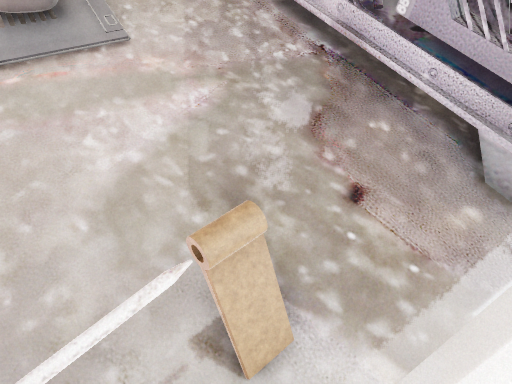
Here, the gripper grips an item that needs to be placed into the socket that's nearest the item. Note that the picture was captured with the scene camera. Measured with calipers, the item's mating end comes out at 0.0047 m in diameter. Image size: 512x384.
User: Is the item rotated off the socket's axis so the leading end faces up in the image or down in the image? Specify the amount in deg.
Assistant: 4 degrees up

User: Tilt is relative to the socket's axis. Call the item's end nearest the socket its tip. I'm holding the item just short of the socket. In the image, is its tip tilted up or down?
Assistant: Up

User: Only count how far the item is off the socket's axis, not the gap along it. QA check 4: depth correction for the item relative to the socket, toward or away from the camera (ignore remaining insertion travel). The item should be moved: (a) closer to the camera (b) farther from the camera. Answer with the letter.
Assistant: b

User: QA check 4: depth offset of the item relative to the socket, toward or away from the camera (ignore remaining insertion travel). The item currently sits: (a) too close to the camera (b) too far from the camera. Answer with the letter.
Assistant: a

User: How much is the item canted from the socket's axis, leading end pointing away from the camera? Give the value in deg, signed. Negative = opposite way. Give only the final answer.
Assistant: -2

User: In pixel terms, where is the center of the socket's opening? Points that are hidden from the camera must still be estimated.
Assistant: [197, 253]

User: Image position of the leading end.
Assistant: [191, 260]

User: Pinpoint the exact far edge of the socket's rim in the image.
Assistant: [194, 255]

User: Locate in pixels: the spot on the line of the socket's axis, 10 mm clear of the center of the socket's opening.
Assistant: [172, 269]

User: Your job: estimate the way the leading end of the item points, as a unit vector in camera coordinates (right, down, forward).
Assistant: [0.72, -0.52, 0.45]

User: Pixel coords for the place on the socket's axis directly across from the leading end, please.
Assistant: [186, 260]

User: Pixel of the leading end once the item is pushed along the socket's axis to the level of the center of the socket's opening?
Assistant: [202, 253]
